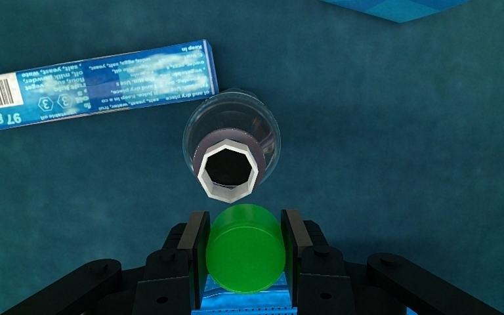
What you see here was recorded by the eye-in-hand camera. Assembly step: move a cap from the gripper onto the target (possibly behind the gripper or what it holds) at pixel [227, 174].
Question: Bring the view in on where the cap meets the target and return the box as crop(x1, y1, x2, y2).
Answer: crop(130, 15, 430, 315)
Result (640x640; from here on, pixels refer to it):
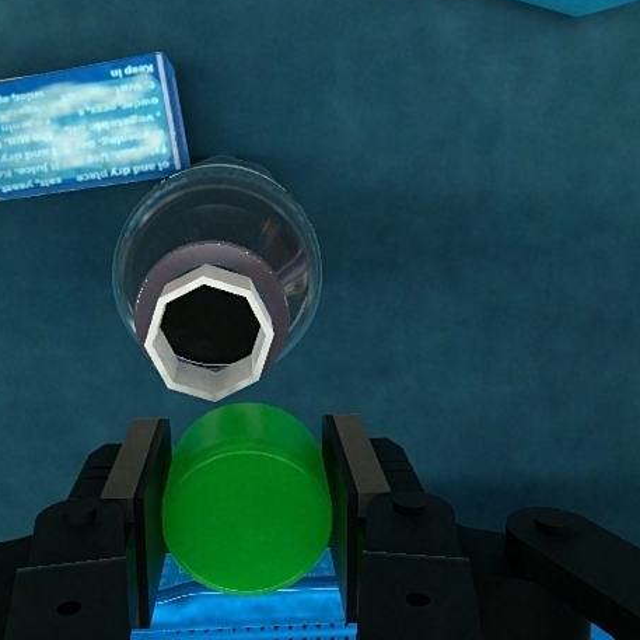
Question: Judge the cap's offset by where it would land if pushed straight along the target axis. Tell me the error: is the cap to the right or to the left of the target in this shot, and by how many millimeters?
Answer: To the right, 8.3 millimeters
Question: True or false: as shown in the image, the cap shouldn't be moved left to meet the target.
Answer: False
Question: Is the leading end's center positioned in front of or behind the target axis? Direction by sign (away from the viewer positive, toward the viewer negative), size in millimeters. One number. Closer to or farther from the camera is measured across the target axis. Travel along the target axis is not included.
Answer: 26.6
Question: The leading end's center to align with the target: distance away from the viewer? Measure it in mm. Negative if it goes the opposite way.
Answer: -26.6
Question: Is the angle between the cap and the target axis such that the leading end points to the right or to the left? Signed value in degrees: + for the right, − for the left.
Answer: 1
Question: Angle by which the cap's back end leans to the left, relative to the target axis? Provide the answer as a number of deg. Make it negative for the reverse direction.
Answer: 1
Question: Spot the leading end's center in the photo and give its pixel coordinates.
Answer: [247, 475]
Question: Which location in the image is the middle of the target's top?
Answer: [209, 340]
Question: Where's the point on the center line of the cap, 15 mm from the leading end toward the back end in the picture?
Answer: [247, 512]
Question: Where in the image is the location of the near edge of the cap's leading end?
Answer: [250, 402]
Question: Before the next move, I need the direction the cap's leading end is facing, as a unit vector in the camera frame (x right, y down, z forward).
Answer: [-0.01, -0.24, 0.97]
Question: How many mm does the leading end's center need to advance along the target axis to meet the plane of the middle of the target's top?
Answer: Hard to tell from nearly end-on: probably 0 to 15 mm. A look from the side would help.
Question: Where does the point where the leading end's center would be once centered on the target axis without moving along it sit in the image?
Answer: [208, 344]
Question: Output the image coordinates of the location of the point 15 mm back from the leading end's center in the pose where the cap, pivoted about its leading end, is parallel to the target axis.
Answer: [248, 509]
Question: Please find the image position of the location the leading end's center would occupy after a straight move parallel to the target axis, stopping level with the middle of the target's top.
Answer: [247, 468]
